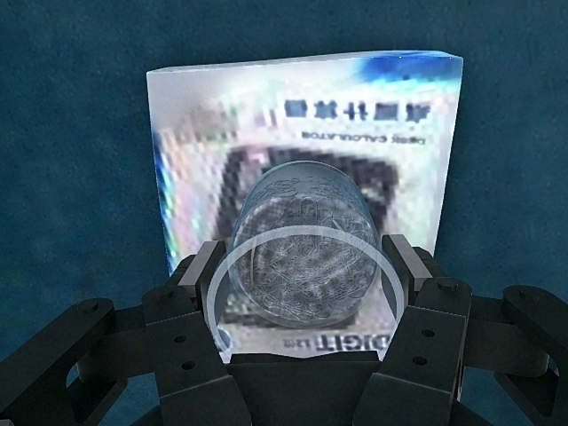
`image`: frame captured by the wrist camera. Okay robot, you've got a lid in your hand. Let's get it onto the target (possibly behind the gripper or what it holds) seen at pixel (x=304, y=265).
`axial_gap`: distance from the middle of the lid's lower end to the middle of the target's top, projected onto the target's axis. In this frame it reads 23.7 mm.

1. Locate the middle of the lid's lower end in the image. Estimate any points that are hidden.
(304, 301)

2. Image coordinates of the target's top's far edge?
(305, 330)

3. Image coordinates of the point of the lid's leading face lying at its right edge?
(399, 301)

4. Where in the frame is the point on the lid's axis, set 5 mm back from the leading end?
(304, 311)

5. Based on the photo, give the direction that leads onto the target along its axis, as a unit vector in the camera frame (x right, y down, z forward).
[0.04, -0.38, 0.92]

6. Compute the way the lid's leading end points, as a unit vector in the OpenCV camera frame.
[0.03, -0.41, 0.91]

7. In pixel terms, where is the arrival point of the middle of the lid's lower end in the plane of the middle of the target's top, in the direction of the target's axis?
(304, 264)

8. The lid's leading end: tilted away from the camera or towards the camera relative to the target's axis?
towards

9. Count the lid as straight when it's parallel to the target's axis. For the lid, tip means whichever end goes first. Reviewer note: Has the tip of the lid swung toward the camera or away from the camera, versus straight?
The tip has swung 2° toward the camera.

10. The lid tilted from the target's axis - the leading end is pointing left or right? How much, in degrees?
0°

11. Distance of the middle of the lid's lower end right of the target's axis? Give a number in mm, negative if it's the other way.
-0.2

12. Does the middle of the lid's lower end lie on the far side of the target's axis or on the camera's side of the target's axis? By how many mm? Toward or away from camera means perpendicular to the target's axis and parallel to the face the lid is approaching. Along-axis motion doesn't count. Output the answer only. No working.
camera's side, 0.2 mm
